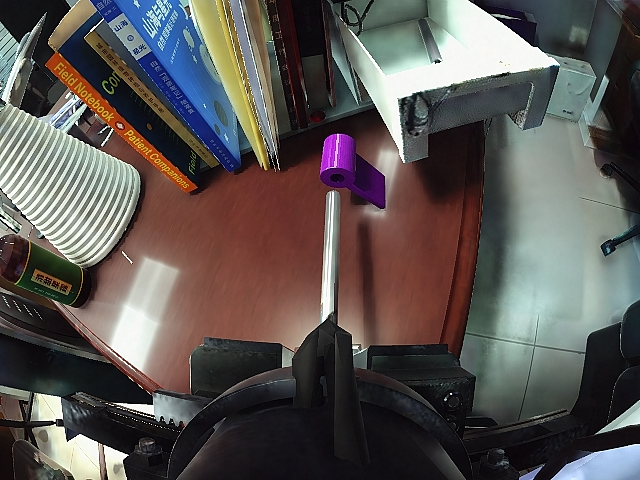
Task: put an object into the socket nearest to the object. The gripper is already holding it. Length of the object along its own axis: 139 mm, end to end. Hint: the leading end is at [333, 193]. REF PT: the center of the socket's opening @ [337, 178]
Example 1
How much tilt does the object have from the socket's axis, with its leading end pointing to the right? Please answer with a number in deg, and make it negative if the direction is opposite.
-3

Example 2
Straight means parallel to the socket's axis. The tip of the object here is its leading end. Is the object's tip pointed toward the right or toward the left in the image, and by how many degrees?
Toward the left, 3°

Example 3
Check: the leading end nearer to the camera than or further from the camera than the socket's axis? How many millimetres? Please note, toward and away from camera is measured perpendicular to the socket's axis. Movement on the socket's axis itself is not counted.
0.0 mm

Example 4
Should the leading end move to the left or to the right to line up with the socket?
right

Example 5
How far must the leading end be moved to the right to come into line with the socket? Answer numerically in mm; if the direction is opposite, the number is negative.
+1.9

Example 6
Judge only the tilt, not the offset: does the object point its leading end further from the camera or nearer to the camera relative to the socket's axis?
further

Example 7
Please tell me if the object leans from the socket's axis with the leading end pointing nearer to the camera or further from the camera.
further

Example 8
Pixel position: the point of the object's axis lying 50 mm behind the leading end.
[331, 254]

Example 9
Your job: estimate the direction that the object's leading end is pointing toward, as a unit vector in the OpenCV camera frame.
[0.05, -0.85, 0.53]

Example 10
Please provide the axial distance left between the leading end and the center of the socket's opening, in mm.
13.5 mm

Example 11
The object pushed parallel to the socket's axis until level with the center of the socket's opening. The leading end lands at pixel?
[334, 178]
